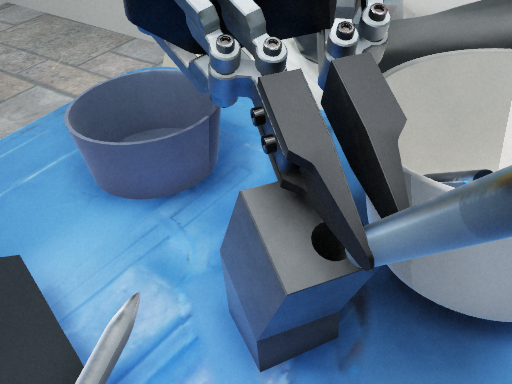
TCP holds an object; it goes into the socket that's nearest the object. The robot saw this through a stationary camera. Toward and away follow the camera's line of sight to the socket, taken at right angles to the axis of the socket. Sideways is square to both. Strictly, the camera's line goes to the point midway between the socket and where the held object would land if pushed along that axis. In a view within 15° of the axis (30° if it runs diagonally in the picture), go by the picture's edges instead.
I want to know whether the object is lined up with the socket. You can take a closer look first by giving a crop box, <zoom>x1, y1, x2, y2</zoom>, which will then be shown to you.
<zoom>280, 100, 470, 290</zoom>
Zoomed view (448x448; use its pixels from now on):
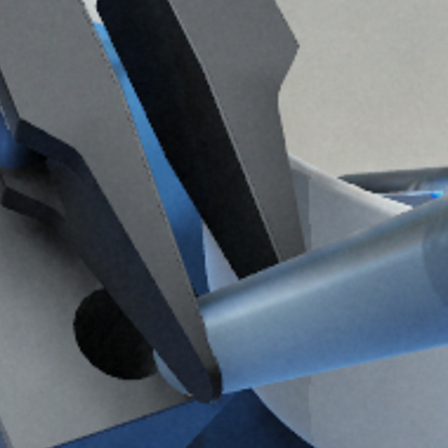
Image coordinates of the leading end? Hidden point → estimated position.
(199, 349)
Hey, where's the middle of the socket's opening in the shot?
(123, 332)
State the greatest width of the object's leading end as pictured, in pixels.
97 px
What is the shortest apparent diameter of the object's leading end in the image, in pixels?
90 px
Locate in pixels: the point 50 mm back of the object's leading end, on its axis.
(392, 288)
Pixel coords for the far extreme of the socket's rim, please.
(150, 298)
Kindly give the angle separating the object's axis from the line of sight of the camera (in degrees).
20°
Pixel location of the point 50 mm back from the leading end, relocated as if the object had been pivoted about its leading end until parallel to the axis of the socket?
(390, 115)
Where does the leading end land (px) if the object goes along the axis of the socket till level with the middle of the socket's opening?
(188, 361)
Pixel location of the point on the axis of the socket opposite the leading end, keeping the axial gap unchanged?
(132, 319)
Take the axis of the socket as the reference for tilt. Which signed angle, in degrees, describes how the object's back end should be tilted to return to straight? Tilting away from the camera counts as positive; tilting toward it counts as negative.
+17°
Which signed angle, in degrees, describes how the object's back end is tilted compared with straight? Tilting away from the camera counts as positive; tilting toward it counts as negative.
-17°
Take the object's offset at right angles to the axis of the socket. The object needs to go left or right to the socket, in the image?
Left
